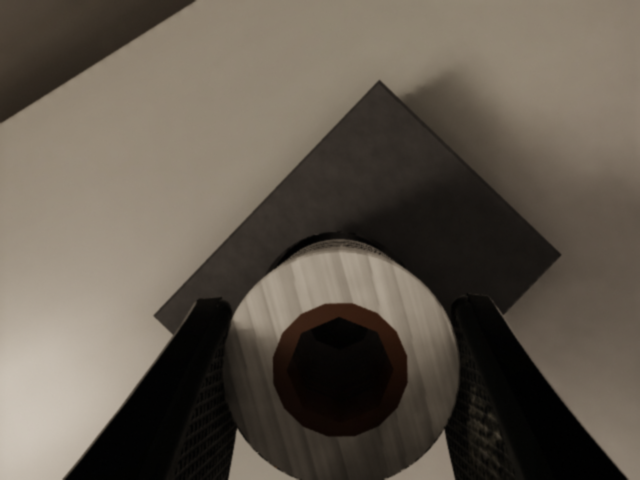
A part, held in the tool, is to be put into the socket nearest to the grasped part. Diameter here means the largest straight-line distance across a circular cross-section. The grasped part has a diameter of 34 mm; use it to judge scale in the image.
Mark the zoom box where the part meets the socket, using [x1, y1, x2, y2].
[200, 120, 560, 480]
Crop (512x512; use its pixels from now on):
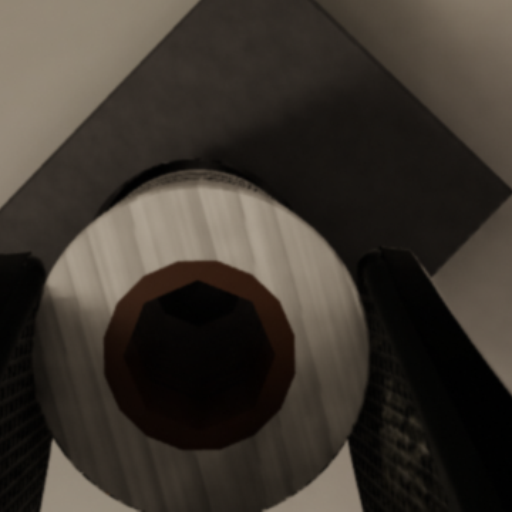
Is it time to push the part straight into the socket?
Yes. It's lined up and straight, so guide it straight in.
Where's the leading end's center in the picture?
[198, 278]
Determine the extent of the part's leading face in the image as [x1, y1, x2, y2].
[89, 169, 307, 386]
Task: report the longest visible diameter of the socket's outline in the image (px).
235 px
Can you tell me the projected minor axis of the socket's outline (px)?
233 px
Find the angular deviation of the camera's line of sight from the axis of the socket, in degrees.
8°
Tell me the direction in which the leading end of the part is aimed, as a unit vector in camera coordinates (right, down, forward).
[0.03, -0.03, 1.00]
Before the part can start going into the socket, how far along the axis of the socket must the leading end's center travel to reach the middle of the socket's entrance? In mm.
Hard to tell when looking along the axis: probably 0 to 9 mm. A look from the side would settle it.
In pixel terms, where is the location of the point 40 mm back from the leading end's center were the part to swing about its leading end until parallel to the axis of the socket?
[208, 330]
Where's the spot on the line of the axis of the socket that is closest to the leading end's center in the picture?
[196, 281]
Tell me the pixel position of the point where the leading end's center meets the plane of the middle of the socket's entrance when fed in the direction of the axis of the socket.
[197, 272]
